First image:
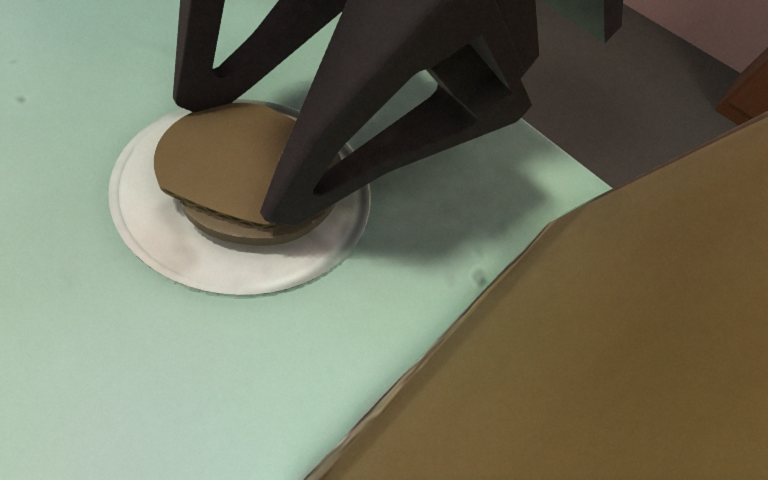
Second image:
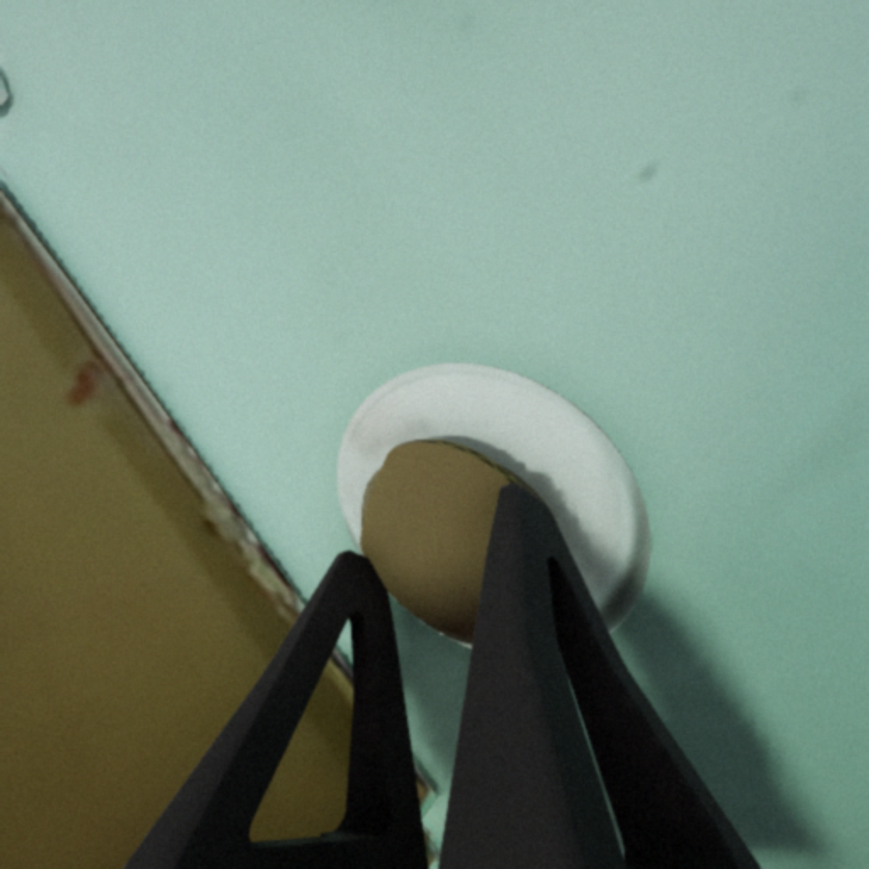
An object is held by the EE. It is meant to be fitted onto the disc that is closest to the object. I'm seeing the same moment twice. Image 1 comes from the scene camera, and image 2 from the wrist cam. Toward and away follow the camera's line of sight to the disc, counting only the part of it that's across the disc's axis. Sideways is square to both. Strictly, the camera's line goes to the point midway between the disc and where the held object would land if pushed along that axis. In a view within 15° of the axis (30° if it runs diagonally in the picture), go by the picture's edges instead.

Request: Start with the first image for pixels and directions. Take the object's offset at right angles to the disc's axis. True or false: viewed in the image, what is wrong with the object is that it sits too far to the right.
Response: False
